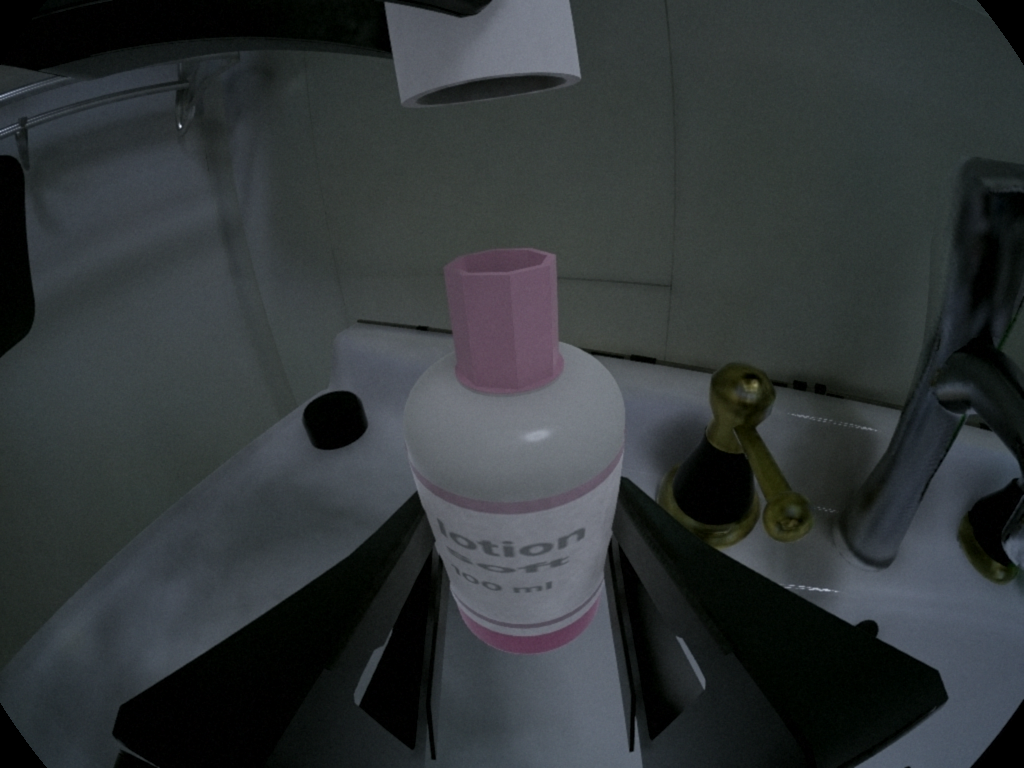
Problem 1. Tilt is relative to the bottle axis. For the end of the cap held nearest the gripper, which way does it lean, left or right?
left

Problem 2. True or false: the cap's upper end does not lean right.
true

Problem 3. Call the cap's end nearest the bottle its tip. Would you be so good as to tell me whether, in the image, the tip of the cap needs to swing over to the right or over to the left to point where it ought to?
It needs to swing 4° over to the left.

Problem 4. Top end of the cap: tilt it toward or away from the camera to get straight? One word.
away

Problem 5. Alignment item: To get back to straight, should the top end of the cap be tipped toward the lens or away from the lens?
The top end should be tipped 2° away from the lens.

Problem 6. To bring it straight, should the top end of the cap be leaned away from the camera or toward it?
Lean it 2 degrees away from the camera.

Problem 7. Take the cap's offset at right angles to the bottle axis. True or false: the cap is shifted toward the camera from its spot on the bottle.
True

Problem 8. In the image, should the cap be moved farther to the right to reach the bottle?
No

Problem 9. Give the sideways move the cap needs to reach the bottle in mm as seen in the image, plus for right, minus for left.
-0.9 mm
